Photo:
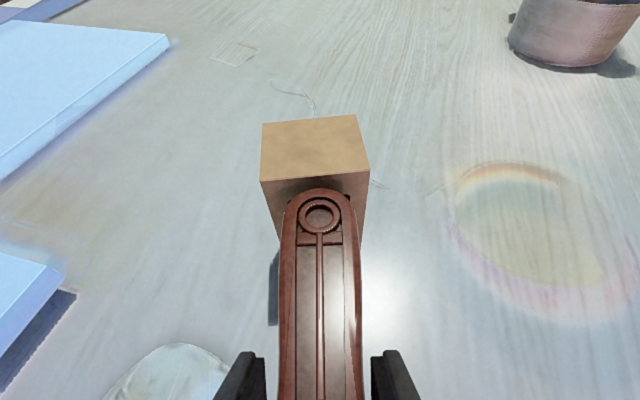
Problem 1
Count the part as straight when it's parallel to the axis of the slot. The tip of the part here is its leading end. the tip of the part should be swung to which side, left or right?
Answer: left

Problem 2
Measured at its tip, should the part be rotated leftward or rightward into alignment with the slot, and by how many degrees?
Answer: Leftward, 5°

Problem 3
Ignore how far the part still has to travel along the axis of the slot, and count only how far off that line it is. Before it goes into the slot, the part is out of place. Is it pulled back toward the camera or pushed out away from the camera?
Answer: Pulled back
